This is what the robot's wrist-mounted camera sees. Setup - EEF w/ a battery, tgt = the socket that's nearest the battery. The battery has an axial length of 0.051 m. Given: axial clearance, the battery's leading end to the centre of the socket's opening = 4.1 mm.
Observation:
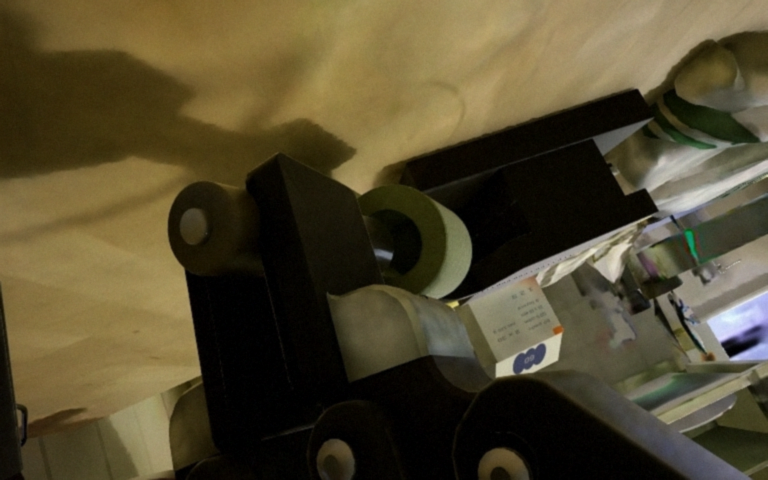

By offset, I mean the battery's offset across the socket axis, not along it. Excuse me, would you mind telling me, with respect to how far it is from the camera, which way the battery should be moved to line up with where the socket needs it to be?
Nearer the camera

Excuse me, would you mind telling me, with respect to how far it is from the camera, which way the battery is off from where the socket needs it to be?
Too far from the camera

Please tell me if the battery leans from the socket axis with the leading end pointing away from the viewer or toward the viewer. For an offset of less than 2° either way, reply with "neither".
Toward

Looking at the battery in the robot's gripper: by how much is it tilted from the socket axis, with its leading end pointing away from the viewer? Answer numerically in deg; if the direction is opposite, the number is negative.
-4.0
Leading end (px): (368, 247)
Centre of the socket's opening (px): (389, 242)
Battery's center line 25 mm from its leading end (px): (306, 241)
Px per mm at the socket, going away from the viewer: 4.0
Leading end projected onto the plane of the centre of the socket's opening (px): (375, 248)
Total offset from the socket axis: 3.7 mm
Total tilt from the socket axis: 5.2°
